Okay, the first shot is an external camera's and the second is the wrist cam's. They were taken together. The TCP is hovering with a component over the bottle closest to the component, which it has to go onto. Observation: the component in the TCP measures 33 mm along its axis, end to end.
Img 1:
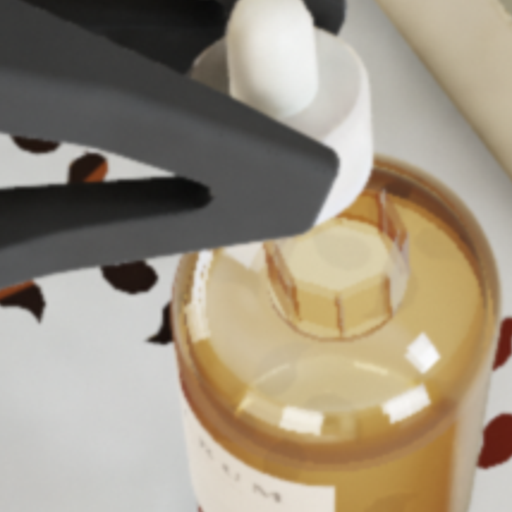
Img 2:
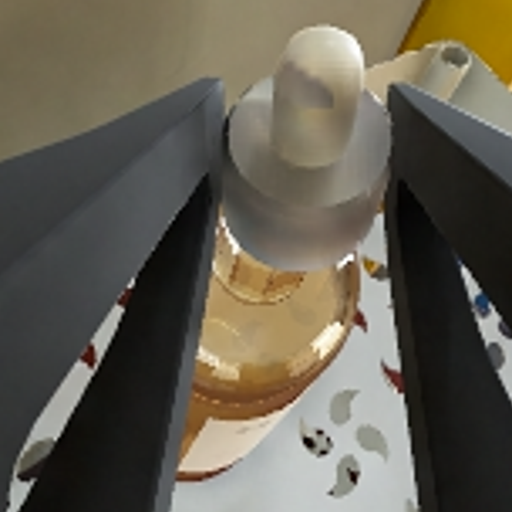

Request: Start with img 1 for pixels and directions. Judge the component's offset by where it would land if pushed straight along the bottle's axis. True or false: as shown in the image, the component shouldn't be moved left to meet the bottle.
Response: True
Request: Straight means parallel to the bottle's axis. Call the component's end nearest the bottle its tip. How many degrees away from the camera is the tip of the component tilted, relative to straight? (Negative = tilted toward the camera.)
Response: -11°
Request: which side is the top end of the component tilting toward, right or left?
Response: left
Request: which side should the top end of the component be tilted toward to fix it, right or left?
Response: right
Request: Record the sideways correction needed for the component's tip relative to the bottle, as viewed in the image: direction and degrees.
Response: Left, 2°
